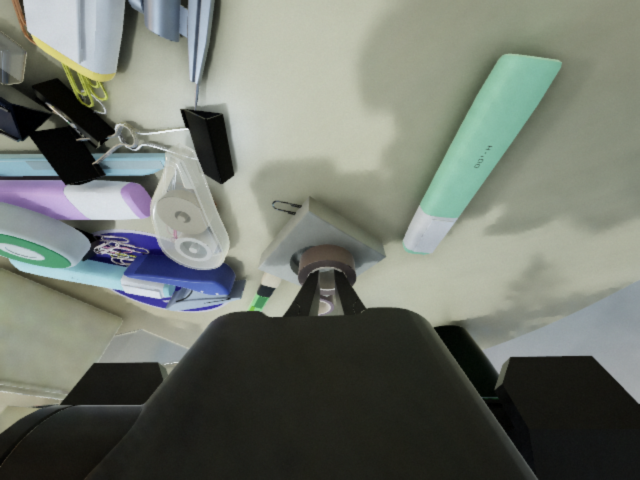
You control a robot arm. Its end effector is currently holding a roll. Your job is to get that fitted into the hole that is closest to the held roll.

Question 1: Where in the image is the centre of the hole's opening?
(317, 264)
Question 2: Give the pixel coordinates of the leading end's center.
(326, 263)
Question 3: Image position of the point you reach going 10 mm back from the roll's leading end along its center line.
(327, 274)
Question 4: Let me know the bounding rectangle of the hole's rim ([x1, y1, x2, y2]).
[289, 245, 344, 280]
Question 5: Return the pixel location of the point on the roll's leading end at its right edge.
(354, 263)
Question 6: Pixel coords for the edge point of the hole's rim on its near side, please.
(316, 245)
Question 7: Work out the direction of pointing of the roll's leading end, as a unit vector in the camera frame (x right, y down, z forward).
[0.02, -0.69, 0.73]
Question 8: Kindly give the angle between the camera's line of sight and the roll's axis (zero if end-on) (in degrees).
50°
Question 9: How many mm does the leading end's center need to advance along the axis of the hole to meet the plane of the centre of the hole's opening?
1.3 mm
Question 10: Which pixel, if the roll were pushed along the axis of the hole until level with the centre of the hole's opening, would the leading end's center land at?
(326, 262)
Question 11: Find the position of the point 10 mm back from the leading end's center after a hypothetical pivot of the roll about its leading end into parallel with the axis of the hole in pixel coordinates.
(327, 274)
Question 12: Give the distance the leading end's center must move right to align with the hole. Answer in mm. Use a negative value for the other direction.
-7.3
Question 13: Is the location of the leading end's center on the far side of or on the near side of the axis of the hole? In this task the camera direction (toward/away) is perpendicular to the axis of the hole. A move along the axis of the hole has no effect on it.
near side
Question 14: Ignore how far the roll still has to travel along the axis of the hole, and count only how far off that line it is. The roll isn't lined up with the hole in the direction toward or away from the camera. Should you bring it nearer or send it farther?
Farther
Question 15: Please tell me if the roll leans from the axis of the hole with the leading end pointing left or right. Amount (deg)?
right, 1°
